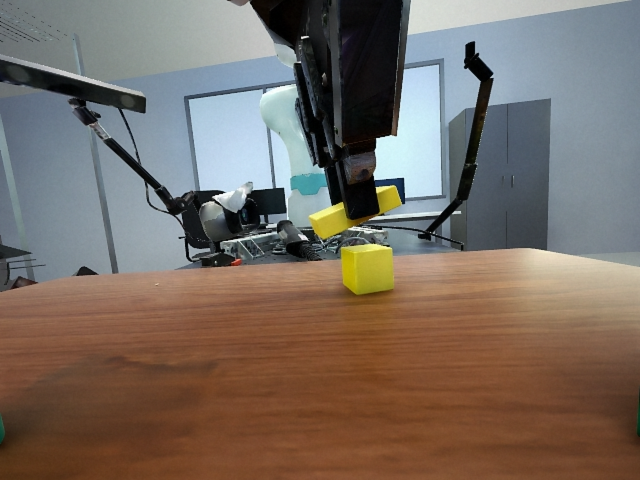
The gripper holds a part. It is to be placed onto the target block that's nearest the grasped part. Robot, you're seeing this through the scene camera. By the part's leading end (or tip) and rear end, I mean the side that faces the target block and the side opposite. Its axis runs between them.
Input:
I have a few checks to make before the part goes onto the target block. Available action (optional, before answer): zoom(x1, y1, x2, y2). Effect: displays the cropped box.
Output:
zoom(290, 150, 410, 270)
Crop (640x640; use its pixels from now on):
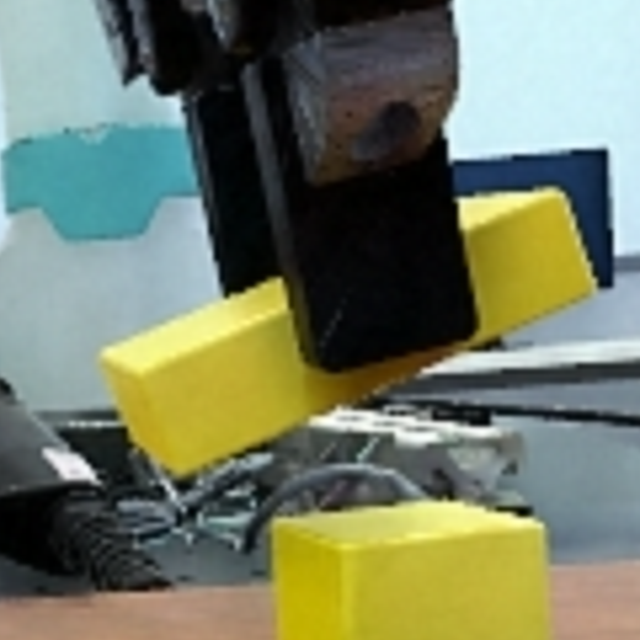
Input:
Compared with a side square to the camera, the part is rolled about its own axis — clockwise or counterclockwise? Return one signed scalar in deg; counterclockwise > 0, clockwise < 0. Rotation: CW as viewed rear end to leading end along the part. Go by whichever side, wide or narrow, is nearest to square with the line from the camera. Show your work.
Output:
Across its leading end, its midline runs from x=154, y=462 to x=544, y=290
Square to the camera, that would run from x=149, y=448 to x=571, y=296
So it's rolled about 18° counterclockwise
Answer: 18
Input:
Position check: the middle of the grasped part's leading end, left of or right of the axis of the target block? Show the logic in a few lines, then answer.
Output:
Leading end at x=354, y=374, target block at x=400, y=518
Gap along the axis ≈ 20.1 mm
Pushed straight on, it lands at x=362, y=519
Its miss has a component of 37.4 px left
Scale that way ≈ 7.36 px/mm
Offset = 37.4 / 7.36 = 5.1 mm
Answer: left
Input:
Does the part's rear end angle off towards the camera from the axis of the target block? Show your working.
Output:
If it were straight, the part would be seen about 88° from end-on
It's seen about 77° from end-on
Its rear end leans 88 - 77 = 11° towards the camera, so its leading end points away from the camera
Answer: yes
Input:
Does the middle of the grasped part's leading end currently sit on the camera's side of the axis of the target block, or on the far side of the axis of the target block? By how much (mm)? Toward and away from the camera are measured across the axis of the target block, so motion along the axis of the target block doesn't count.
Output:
Can't tell exactly from this view: probably between 5.0 mm to the camera's side and 15.0 mm to the far side. I'd look again from closer, or from another side.
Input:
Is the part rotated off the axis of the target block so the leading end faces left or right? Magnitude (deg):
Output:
right, 15°
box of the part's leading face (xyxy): [133, 287, 601, 481]
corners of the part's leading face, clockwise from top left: x=133, y=446, x=496, y=287, x=601, y=293, x=179, y=481
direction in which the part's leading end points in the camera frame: [0.36, 0.90, 0.24]
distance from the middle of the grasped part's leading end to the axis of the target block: 5.1 mm
